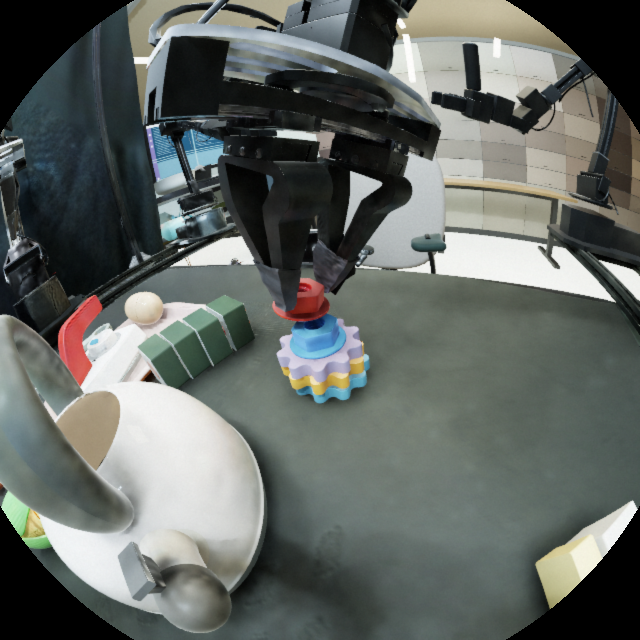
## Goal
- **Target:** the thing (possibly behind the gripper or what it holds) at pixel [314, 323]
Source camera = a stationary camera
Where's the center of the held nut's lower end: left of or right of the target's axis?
left
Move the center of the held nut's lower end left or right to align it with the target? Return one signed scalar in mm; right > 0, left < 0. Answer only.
5
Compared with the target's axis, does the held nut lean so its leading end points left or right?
left
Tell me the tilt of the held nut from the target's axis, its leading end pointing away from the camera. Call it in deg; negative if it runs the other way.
2.8
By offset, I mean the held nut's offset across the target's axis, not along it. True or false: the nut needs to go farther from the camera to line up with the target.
False
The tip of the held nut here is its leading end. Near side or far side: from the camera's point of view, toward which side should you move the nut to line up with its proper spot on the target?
Near side
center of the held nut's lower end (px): (301, 306)
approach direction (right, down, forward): [0.16, 0.83, 0.54]
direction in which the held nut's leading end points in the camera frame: [-0.05, 0.83, 0.56]
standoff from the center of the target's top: 6 mm
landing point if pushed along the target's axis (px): (302, 314)
